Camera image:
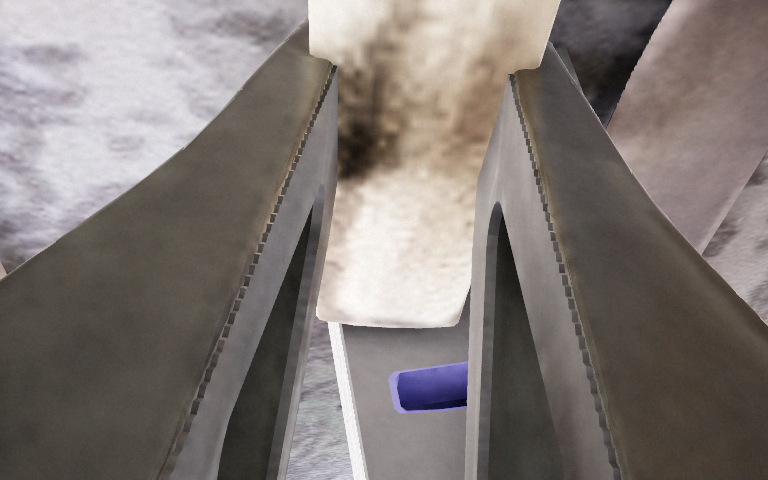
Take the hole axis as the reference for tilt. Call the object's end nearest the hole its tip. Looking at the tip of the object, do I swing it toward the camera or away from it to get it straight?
Toward
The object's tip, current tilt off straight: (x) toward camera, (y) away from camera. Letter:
y
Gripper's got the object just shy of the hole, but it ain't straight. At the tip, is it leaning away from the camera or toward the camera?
Away
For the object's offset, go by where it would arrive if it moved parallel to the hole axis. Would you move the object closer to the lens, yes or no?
Yes
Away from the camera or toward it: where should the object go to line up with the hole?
Toward it
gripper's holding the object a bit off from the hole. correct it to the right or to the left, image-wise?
to the right
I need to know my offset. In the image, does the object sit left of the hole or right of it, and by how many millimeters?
Left of it, 15 mm
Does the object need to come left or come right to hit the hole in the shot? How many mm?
Right, 15 mm
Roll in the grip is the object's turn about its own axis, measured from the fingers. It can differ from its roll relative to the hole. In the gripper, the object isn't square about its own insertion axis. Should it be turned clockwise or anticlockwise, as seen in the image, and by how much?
clockwise, 3°
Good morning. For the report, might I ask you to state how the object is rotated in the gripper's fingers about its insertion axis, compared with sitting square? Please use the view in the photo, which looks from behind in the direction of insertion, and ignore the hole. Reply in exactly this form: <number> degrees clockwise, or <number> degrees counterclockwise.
3 degrees counterclockwise
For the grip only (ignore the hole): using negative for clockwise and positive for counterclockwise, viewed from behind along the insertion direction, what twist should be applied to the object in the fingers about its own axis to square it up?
-3°
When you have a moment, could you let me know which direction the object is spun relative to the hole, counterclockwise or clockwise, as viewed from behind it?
Clockwise
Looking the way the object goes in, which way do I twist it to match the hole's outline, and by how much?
Counterclockwise, 12°
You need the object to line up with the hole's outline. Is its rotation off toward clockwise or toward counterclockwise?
It's off toward clockwise.
